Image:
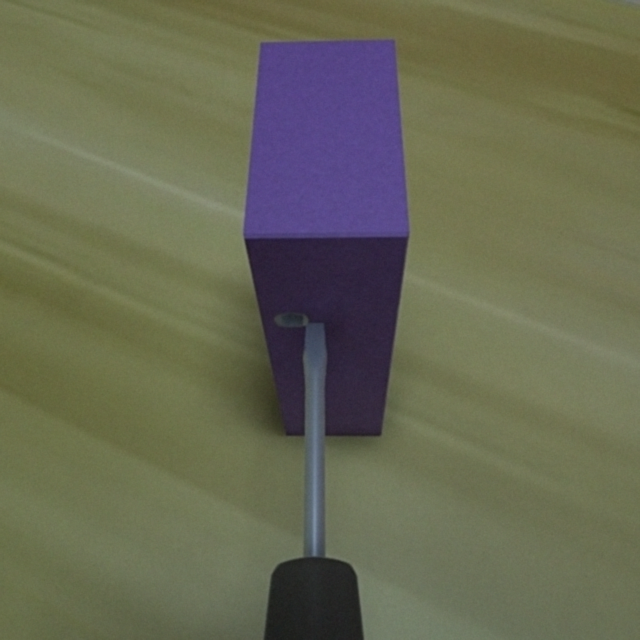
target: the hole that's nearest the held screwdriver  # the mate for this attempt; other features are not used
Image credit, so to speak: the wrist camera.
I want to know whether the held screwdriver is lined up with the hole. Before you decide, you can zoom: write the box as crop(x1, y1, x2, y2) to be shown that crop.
crop(220, 270, 420, 470)
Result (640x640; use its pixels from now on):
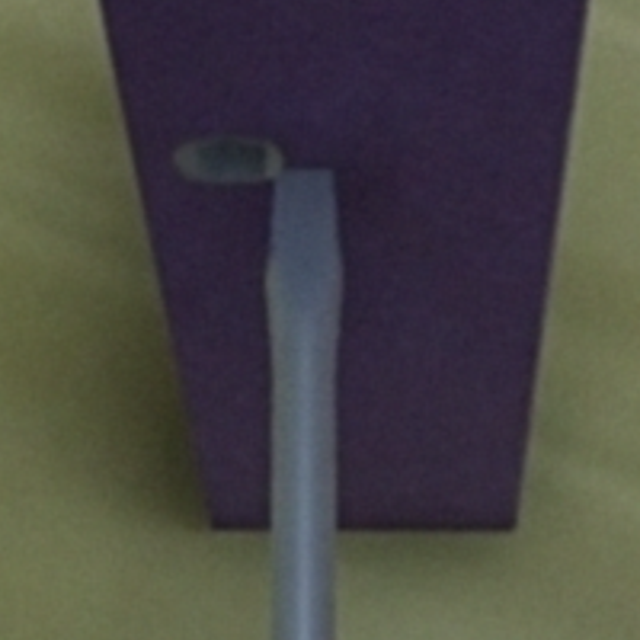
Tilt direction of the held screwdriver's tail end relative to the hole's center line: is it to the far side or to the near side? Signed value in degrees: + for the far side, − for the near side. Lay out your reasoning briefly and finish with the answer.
Leading end at x=304, y=173
20 mm back along its center line: x=303, y=467
If it were straight, that would be at x=299, y=483
The difference has a component of 14.5 px to the near side
At about 6.97 px/mm, that's 14.5 / 6.97 = 2.1 mm
Its tail end leans asin(2.1 / 20) = 6° that way, so its leading end points to the far side
=> -6
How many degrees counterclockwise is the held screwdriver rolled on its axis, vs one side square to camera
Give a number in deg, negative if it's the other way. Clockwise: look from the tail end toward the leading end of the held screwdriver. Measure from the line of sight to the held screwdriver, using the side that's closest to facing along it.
3
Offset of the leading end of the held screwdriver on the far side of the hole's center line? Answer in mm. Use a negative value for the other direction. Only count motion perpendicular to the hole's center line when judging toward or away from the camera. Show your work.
Leading end at x=304, y=173, hole at x=228, y=160
Gap along the axis ≈ 2.3 mm
Pushed straight in, it lands at x=305, y=140
Its miss has a component of 22.9 px to the near side
Scale that way ≈ 8.42 px/mm
Offset = 22.9 / 8.42 = 2.7 mm
=> -2.7
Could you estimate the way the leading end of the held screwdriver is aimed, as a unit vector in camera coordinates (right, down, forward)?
[0.00, -0.80, 0.60]
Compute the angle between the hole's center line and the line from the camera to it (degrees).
59°
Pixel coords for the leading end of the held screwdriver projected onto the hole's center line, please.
x=227, y=193
